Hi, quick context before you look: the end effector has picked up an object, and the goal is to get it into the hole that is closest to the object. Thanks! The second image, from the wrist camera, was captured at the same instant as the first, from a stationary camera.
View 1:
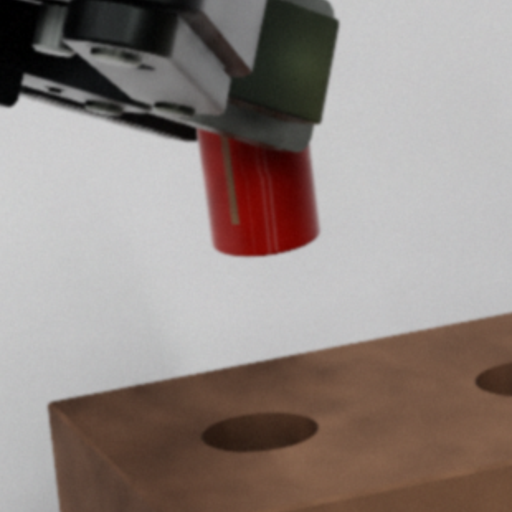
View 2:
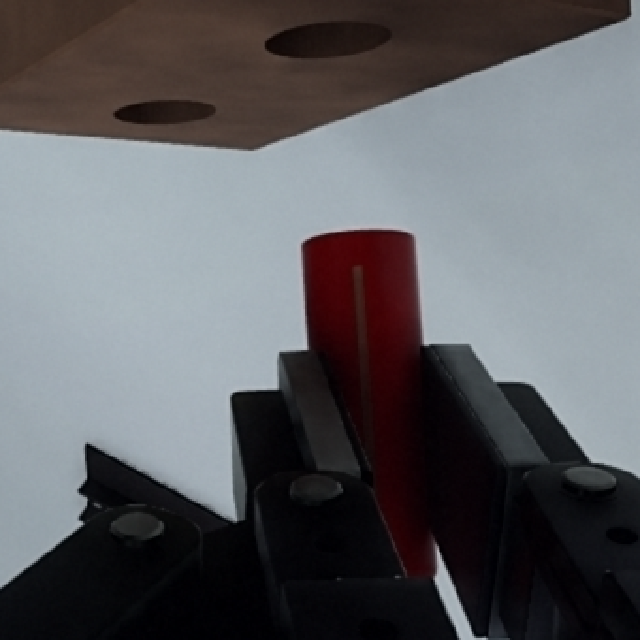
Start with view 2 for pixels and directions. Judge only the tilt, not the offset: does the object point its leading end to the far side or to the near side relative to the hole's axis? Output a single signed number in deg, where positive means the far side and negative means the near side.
3

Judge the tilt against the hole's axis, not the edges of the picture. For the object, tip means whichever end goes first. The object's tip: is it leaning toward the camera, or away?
away

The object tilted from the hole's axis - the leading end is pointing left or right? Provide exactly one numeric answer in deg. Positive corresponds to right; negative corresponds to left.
0

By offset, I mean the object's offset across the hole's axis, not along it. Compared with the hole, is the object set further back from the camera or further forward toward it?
Further back

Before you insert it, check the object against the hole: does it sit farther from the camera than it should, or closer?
Farther

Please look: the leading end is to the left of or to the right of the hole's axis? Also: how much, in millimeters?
right, 2.4 mm

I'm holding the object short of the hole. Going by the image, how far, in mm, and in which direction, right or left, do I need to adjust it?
2.4 mm, left
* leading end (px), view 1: [266, 239]
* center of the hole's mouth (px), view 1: [259, 432]
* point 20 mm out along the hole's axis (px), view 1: [246, 297]
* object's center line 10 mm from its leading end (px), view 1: [257, 172]
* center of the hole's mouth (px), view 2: [327, 40]
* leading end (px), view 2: [357, 239]
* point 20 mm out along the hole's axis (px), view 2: [336, 190]
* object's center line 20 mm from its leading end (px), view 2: [367, 385]
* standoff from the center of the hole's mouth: 25.2 mm
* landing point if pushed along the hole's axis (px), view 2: [346, 60]
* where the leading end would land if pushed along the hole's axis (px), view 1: [282, 407]
